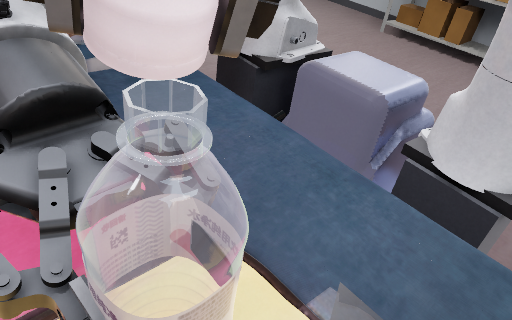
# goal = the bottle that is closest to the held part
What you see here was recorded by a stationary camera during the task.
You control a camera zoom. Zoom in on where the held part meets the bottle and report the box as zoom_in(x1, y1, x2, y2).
zoom_in(30, 0, 290, 260)
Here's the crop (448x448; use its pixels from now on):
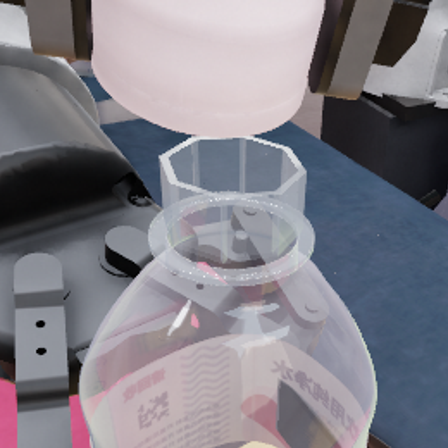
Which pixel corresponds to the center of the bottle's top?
[234, 163]
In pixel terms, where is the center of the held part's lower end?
[202, 69]
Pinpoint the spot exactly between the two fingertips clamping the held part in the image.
[210, 5]
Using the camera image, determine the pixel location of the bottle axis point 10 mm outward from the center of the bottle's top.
[233, 112]
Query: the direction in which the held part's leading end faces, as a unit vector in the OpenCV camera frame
[-0.30, 0.61, 0.73]
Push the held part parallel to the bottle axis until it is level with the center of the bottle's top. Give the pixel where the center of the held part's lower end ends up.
[206, 182]
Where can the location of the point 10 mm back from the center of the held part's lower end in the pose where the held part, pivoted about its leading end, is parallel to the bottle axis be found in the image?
[200, 2]
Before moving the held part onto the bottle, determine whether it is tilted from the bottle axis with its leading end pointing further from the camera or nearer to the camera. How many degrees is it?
16° further
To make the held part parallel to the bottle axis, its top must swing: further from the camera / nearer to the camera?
further
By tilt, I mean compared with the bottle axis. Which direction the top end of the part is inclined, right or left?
It is inclined to the right.
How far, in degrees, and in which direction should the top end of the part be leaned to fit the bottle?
7° to the left
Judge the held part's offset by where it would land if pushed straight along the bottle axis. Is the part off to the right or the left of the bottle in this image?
The left
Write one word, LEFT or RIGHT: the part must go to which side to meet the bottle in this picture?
RIGHT
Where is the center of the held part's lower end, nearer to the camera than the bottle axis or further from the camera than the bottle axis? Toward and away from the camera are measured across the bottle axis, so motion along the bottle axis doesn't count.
nearer
